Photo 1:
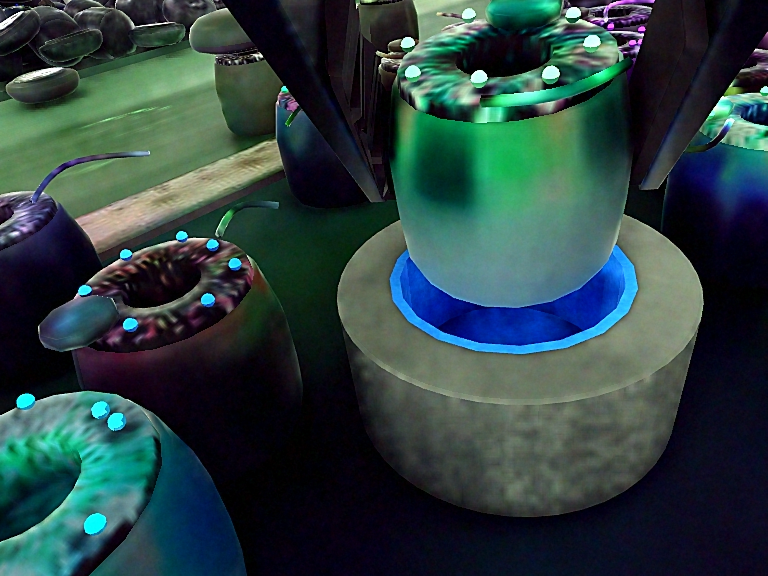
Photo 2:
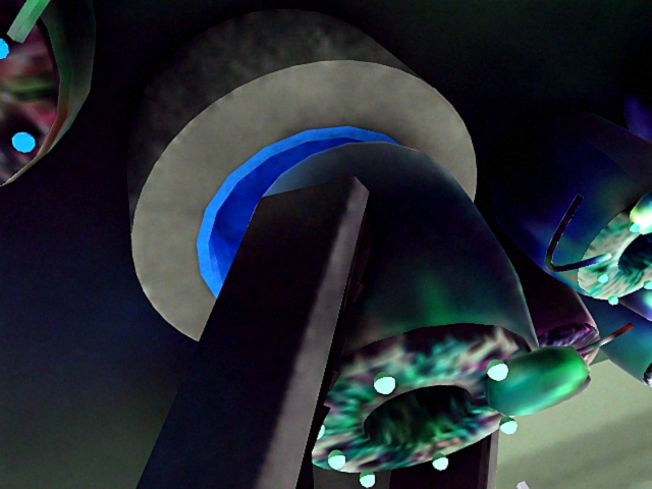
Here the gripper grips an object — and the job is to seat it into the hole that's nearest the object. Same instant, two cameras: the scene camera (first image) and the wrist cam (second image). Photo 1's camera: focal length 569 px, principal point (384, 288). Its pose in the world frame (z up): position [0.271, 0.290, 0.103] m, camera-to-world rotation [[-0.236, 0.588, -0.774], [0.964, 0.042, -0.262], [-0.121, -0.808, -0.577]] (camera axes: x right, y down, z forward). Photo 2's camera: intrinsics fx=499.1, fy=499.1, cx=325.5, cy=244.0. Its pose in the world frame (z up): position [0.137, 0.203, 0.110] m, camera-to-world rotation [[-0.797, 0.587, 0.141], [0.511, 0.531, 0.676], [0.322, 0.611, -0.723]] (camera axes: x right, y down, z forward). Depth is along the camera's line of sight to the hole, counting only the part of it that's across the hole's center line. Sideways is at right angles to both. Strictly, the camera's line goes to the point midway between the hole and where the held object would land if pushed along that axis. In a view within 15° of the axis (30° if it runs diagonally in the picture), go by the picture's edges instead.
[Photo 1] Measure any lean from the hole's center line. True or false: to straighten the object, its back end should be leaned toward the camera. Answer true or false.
false
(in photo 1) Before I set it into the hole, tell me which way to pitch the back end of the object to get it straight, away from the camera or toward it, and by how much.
Away from the camera by 8°
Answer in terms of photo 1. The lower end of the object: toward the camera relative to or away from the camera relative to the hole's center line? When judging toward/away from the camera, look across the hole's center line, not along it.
away
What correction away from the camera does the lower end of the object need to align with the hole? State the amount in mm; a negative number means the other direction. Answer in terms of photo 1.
-7.8
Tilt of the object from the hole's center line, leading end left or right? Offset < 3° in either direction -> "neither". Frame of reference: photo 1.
neither
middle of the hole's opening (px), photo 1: (508, 272)
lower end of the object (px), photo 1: (507, 239)
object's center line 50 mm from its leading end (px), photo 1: (503, 37)
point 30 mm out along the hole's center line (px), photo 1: (508, 157)
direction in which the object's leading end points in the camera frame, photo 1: [0.17, 0.71, 0.68]
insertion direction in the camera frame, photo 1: [0.12, 0.81, 0.58]
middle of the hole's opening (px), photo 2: (320, 238)
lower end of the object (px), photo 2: (352, 229)
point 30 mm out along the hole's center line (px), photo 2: (368, 330)
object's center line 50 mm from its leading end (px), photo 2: (424, 435)
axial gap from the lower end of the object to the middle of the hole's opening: 4.7 mm
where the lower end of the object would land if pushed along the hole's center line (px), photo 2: (345, 218)
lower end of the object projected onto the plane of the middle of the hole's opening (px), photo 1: (507, 255)
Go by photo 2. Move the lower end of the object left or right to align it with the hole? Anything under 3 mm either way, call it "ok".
left
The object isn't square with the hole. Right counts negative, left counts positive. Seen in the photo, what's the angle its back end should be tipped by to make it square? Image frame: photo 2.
-8°
